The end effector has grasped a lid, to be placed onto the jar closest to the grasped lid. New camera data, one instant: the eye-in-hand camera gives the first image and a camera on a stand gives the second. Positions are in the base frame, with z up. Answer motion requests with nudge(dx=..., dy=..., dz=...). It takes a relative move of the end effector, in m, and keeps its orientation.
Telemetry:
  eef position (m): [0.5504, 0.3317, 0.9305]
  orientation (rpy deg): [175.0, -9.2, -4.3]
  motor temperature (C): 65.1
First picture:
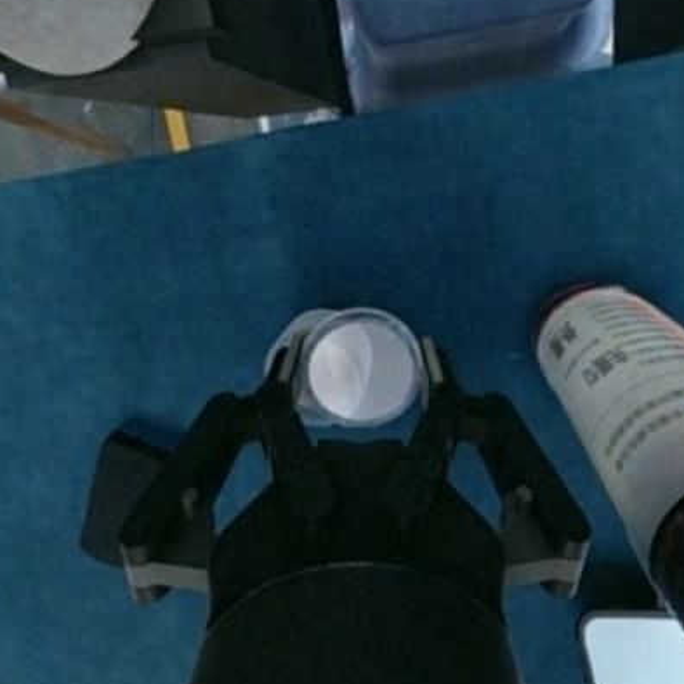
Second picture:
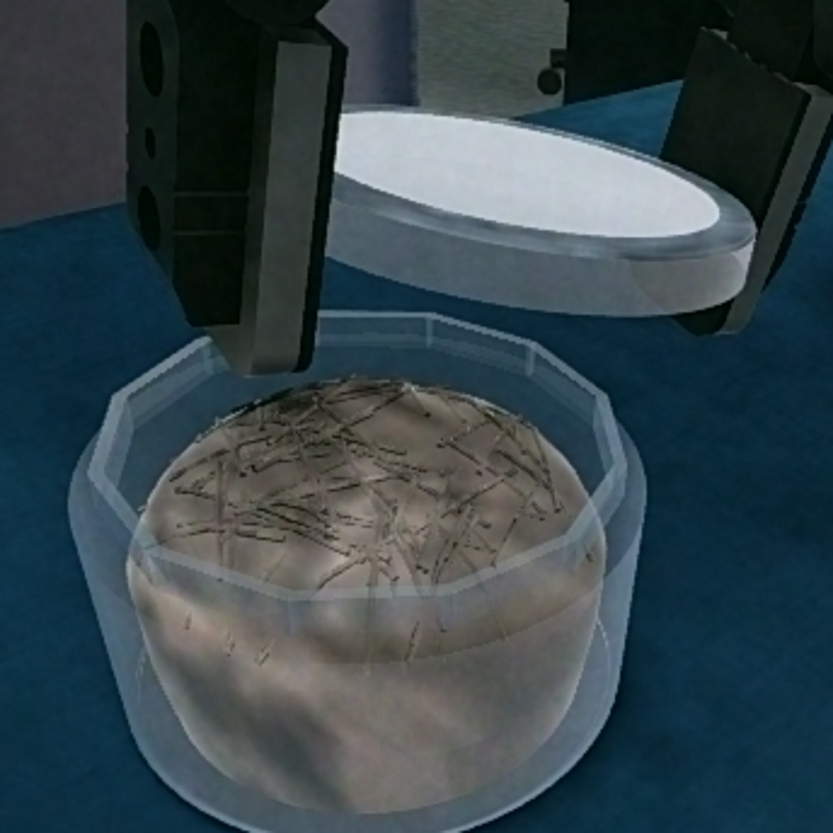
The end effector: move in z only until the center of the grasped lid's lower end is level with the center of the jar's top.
nudge(dx=0.0000, dy=0.0000, dz=-0.0097)
